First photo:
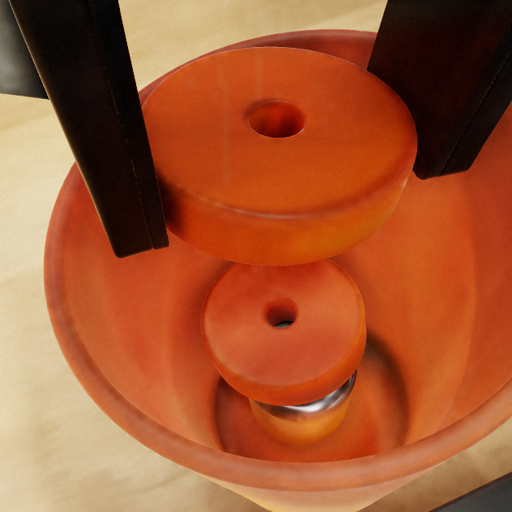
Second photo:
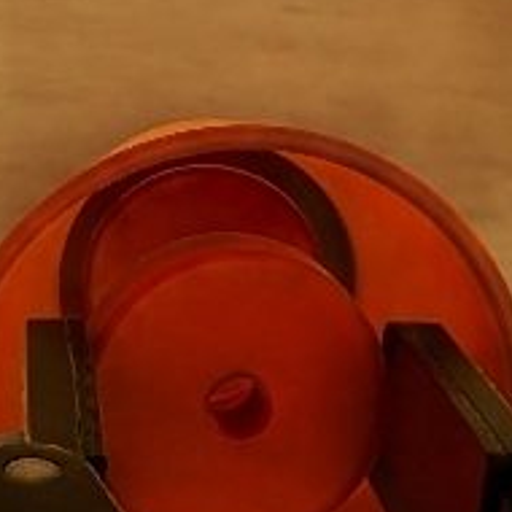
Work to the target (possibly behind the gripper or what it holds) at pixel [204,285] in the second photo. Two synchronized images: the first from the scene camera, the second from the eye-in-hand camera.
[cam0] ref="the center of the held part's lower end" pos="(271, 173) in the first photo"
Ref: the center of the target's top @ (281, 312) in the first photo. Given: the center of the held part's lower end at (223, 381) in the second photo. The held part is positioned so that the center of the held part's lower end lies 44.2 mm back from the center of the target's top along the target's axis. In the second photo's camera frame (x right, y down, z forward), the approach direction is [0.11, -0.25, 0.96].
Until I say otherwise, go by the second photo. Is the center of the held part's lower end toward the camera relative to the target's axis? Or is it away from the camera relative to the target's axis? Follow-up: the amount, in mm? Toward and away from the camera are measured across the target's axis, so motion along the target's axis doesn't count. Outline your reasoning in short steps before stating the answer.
The second photo: leading end at (223, 381), target at (204, 285)
The first photo: leading end at (271, 173), target at (281, 312)
Let g be the gap along the axis, d the offset away from the second photo's camera, and s the offset to the right in the second photo
s ≈ 0.6 mm
In the second photo it looks 12.0 mm out along the axis: 0.26 g + 0.97 d - 0.01 s = 12.0
In the first photo it looks 20.7 mm out along the axis: 0.47 g - 0.79 d + 0.39 s = 20.7
Solving: g = 44.4 mm, d = 0.5 mm
=> Away, 0.5 mm

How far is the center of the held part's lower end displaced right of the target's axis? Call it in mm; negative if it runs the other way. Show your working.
Leading end at (223, 381), target at (204, 285)
Gap along the axis ≈ 44.2 mm
Pushed straight on, it lands at (209, 289)
Its miss has a component of 3.8 px right
Scale that way ≈ 6.52 px/mm
Offset = 3.8 / 6.52 = 0.6 mm
=> 0.6

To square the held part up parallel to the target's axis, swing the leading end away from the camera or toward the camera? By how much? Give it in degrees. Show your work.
Leading end at (223, 381)
10 mm back along its center line: (238, 403)
If it were straight, that would be at (227, 409)
The difference has a component of 4.0 px toward the camera
At about 8.07 px/mm, that's 4.0 / 8.07 = 0.5 mm
Its tail end leans asin(0.5 / 10) = 3° that way, so its leading end points away from the camera
=> Toward, 3°

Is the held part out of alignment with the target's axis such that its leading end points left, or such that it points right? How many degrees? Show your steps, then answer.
Leading end at (223, 381)
10 mm back along its center line: (238, 403)
If it were straight, that would be at (227, 409)
The difference has a component of 11.7 px right
At about 8.56 px/mm, that's 11.7 / 8.56 = 1.4 mm
Its tail end leans asin(1.4 / 10) = 8° that way, so its leading end points left
=> Left, 8°
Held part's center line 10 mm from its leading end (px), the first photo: (272, 114)
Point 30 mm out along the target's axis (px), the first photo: (271, 231)
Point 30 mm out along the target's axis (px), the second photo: (213, 343)
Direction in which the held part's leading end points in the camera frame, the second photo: [-0.01, -0.18, 0.98]
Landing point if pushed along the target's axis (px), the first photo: (284, 313)
